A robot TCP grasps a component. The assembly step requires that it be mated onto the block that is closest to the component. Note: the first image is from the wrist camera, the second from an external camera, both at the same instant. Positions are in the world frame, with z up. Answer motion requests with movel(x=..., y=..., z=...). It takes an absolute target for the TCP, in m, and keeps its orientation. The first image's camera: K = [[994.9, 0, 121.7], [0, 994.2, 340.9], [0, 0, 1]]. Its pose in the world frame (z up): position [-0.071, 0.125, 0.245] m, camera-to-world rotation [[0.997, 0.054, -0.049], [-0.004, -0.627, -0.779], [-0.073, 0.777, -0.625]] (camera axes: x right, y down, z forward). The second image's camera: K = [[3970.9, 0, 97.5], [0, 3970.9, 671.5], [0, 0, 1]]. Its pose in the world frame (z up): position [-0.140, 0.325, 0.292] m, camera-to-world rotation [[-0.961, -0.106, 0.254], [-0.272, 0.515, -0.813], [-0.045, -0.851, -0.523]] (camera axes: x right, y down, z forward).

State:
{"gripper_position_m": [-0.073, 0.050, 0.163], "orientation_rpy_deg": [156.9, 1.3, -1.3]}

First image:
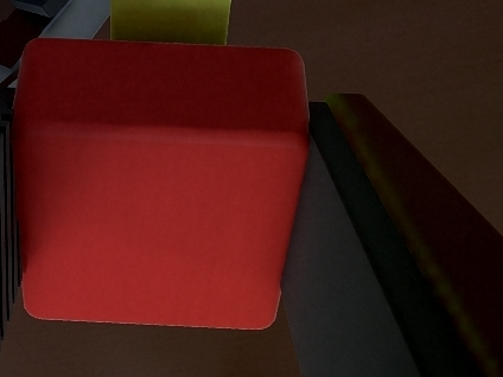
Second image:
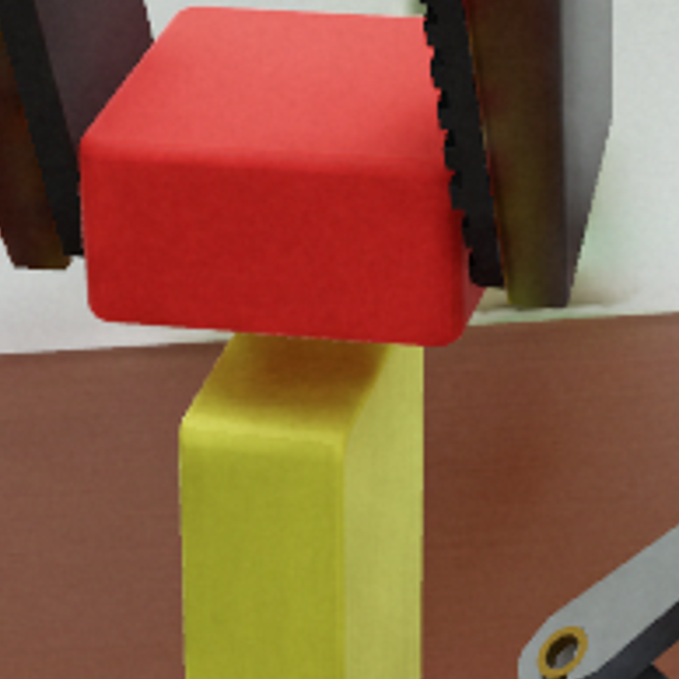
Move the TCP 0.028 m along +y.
movel(x=-0.073, y=0.078, z=0.163)
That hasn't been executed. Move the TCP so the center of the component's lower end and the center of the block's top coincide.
movel(x=-0.073, y=0.053, z=0.156)
